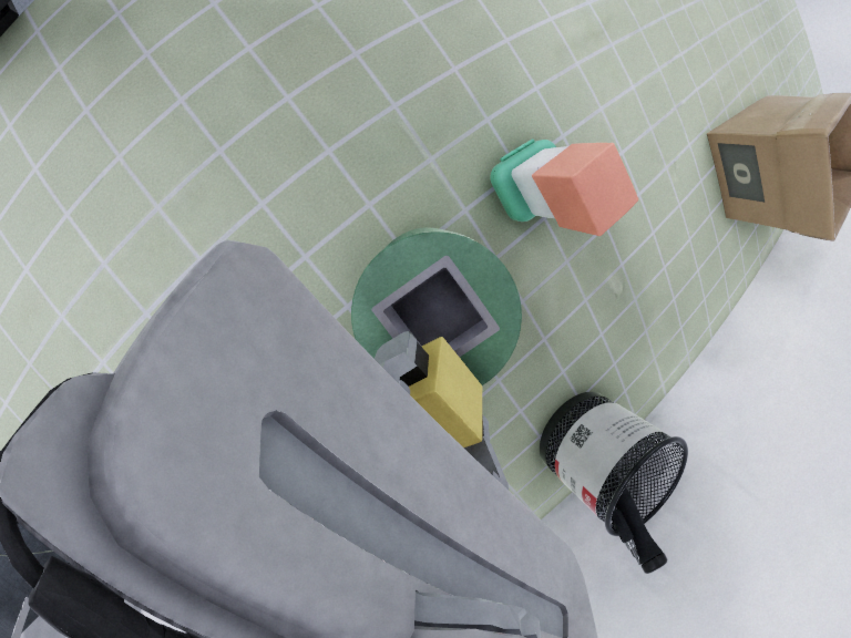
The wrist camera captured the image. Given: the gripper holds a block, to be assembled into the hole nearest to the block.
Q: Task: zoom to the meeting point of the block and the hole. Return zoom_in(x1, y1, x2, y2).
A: zoom_in(290, 210, 570, 490)
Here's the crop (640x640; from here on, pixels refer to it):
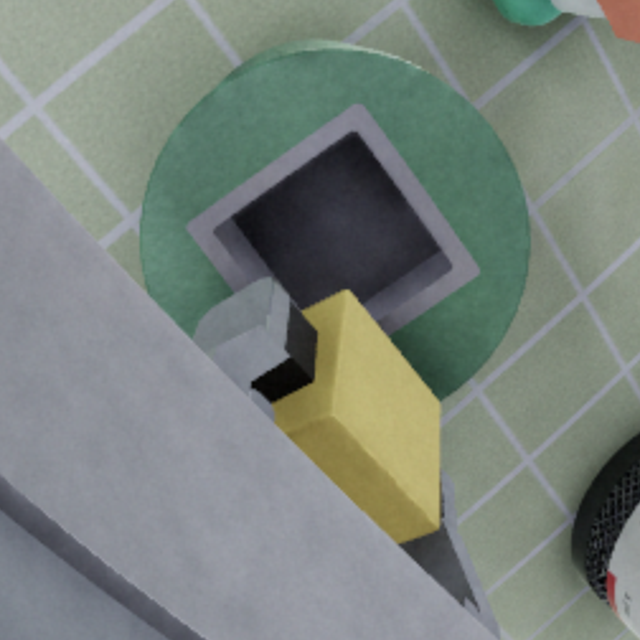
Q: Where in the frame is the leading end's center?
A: (323, 379)
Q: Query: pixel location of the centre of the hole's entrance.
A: (333, 249)
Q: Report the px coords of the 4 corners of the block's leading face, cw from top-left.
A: (205, 355), (348, 284), (442, 402), (303, 458)
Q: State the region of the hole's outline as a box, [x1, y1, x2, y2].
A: [211, 127, 455, 364]
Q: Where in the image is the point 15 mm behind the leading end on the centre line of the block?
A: (314, 432)
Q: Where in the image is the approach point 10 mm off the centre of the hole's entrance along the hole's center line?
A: (331, 261)
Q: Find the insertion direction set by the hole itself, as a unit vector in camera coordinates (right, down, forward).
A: [0.06, -0.23, 0.97]
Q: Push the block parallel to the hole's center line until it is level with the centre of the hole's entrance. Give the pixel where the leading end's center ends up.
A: (325, 364)
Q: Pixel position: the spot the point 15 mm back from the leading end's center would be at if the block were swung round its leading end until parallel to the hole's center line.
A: (319, 408)
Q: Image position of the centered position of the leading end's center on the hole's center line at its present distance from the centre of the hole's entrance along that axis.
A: (331, 259)
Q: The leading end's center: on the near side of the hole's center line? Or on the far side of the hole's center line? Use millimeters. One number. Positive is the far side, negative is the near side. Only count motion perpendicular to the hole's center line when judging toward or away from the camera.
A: 24.6
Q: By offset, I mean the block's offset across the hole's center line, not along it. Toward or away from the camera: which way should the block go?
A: Toward the camera
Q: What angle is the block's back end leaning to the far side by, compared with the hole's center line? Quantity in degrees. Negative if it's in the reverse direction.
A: 21.2
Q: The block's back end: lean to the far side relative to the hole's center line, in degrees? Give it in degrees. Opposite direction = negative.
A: 21.2
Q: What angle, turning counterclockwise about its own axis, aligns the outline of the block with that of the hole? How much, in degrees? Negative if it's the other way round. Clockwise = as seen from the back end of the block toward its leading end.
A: 2.5
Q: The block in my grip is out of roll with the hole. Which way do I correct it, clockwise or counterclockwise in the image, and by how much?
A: Counterclockwise, by 2.5°.
